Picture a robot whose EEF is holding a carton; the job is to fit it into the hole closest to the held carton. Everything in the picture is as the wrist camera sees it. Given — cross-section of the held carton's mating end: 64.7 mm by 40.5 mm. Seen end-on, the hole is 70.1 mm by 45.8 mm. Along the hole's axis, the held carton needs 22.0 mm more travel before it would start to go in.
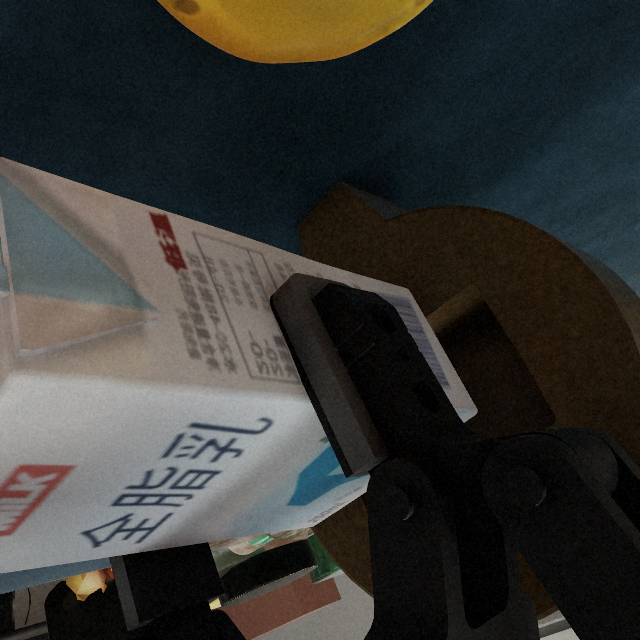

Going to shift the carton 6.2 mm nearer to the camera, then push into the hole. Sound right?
Not yet. Swing the carton's tail end 4 degrees toward the bottom of the picture, pivoting on its leading end. Turn it 3 degrees clockwise, as seen from its tail end. Then make that move, and guide it straight in.
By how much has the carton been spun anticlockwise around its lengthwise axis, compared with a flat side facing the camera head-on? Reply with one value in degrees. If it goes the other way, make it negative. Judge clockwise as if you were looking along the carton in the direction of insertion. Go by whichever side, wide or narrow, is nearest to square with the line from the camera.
+34
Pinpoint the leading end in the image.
(360, 411)
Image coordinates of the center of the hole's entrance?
(421, 409)
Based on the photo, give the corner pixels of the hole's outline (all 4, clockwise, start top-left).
(318, 399), (474, 280), (561, 423), (372, 526)
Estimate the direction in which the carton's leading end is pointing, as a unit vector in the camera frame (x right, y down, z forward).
[0.68, 0.15, 0.72]
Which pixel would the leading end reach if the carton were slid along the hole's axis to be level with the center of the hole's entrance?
(403, 408)
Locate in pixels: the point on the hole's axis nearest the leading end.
(378, 412)
